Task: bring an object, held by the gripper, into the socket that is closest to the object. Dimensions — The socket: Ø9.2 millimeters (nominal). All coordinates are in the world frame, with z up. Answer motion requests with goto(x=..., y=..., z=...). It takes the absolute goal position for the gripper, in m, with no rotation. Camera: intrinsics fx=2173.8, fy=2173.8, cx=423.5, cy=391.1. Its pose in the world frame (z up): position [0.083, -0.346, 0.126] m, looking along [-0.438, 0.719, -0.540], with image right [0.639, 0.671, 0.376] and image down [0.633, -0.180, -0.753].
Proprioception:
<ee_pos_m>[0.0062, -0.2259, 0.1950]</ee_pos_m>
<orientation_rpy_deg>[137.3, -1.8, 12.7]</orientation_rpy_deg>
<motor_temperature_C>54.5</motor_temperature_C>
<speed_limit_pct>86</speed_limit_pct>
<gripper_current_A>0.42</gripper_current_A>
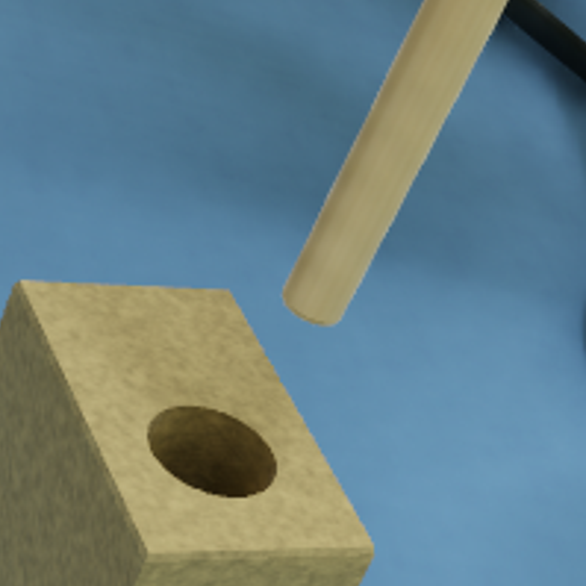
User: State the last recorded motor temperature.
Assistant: 54.5 C
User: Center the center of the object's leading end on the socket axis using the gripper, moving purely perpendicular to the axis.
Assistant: goto(x=0.0046, y=-0.2271, z=0.1950)
